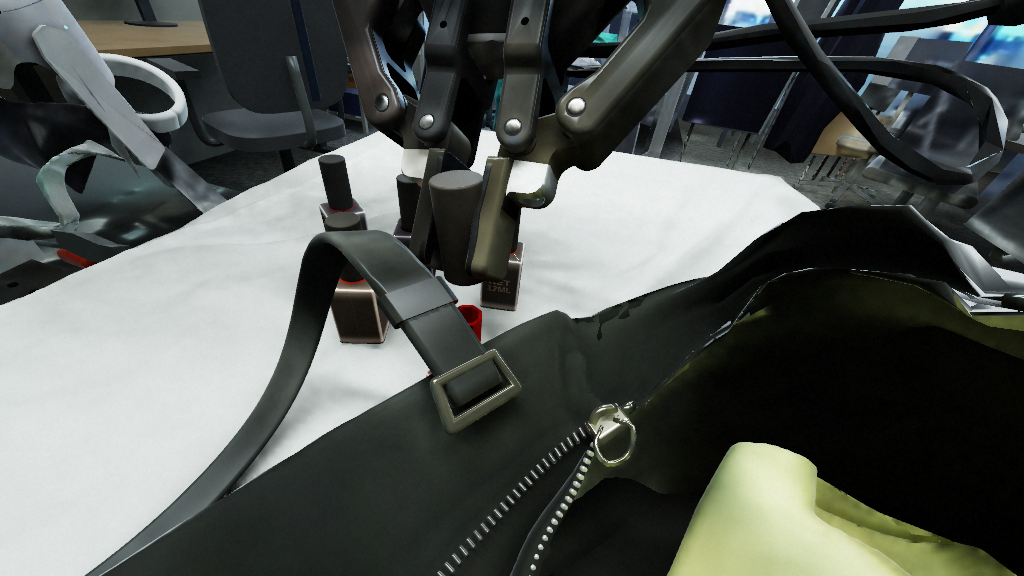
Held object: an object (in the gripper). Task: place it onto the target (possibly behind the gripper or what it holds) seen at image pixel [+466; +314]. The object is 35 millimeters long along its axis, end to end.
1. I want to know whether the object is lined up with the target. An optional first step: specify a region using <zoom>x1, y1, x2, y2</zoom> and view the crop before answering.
<zoom>350, 140, 600, 390</zoom>
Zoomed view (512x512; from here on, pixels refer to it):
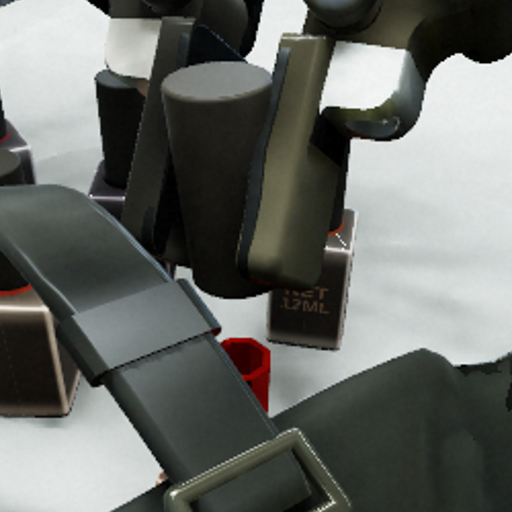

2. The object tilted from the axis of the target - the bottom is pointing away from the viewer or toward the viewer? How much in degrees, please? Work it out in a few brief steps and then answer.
Bottom at x=240, y=272
30 mm back along its center line: x=221, y=109
If it were straight, that would be at x=243, y=114
The difference has a component of 5.0 px away from the viewer
At about 2.83 px/mm, that's 5.0 / 2.83 = 1.8 mm
Its back end leans asin(1.8 / 30) = 3° that way, so its bottom points toward the viewer
So: toward, 3°

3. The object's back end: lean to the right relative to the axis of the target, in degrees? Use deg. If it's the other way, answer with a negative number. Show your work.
Bottom at x=240, y=272
30 mm back along its center line: x=221, y=109
If it were straight, that would be at x=243, y=114
The difference has a component of 22.7 px to the left
At about 6.61 px/mm, that's 22.7 / 6.61 = 3.4 mm
Its back end leans asin(3.4 / 30) = 7° that way, so its bottom points to the right
So: -7

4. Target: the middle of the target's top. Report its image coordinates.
x=239, y=358

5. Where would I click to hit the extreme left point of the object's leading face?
x=192, y=276

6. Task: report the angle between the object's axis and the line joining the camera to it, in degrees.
57°

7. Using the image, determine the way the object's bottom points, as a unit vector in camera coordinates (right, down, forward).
[0.03, 0.81, 0.59]

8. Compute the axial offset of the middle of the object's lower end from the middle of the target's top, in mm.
20.7 mm

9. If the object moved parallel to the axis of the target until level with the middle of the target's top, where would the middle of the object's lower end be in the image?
x=239, y=358
